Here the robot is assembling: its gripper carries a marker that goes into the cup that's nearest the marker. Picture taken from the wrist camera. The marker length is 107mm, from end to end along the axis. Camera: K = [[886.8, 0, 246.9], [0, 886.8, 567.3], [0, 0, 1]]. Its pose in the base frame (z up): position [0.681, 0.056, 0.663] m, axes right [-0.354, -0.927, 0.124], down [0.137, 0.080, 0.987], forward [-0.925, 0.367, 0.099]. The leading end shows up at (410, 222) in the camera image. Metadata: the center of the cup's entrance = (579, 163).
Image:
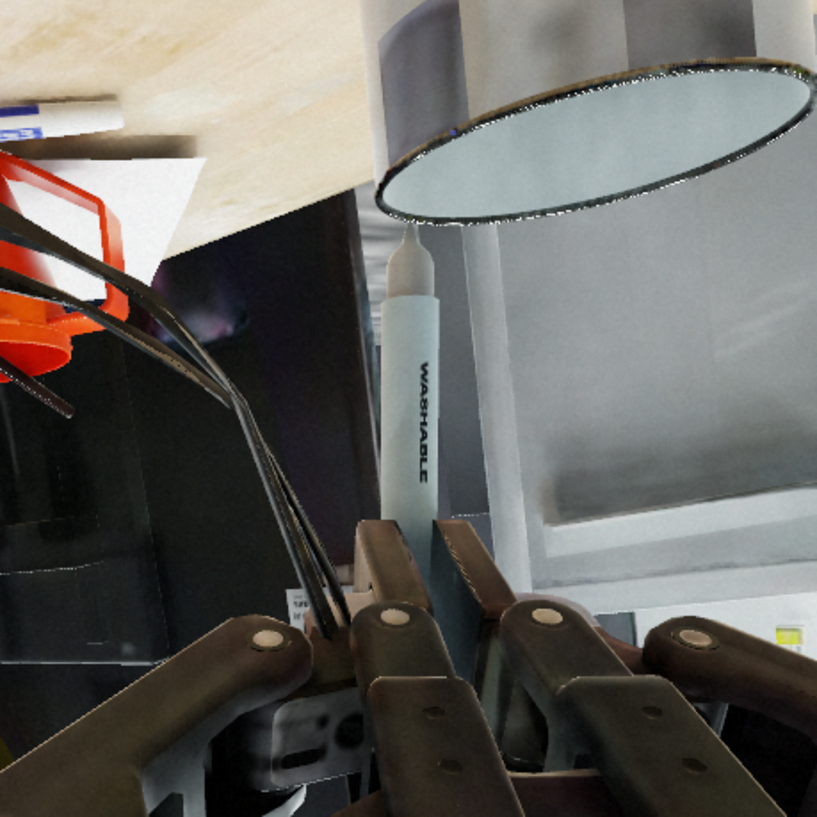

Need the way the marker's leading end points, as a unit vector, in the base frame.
[-0.10, -0.09, -0.99]
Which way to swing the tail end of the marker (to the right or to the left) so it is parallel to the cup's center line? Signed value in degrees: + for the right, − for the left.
6
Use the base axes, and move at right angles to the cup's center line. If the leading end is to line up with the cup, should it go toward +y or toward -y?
-y
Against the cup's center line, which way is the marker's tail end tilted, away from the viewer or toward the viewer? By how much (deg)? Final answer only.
toward, 6 deg
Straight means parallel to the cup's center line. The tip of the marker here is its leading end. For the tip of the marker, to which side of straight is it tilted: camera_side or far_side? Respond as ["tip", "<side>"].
["tip", "far_side"]
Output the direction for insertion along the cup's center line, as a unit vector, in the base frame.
[0.00, 0.00, -1.00]
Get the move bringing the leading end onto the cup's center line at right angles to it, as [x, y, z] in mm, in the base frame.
[-6.3, -30.0, 0.0]
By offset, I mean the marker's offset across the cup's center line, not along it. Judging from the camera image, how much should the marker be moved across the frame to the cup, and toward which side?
30 mm toward the right
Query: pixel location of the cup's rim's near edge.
(595, 88)
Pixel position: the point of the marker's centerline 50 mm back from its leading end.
(408, 491)
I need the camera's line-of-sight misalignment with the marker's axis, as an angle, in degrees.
71 deg
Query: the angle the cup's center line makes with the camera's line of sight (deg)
75 deg
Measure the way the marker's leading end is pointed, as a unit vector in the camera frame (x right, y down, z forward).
[0.00, -1.00, -0.04]
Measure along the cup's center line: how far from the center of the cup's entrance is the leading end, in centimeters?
0.5 cm
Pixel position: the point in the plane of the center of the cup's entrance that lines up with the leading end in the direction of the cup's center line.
(407, 193)
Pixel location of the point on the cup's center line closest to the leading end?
(581, 193)
